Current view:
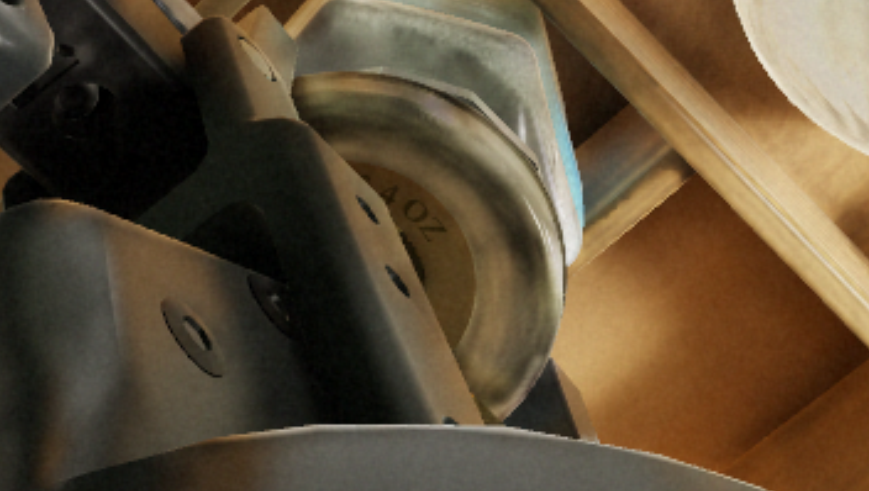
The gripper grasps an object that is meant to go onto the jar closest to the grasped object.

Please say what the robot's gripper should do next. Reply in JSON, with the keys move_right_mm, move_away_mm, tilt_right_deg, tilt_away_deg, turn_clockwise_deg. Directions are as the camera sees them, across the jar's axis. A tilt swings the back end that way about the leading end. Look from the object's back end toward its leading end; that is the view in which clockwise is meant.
{"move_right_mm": 2.1, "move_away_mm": -0.2, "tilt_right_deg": 0, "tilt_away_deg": -3, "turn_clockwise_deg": 0}
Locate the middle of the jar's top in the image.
(379, 244)
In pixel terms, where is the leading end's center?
(355, 268)
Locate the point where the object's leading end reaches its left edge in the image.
(154, 215)
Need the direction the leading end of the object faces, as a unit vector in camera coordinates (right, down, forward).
[0.13, -0.33, 0.94]
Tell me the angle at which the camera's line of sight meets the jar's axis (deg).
22
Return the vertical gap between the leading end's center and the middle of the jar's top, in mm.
9
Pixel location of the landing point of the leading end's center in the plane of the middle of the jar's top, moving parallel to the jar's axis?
(363, 241)
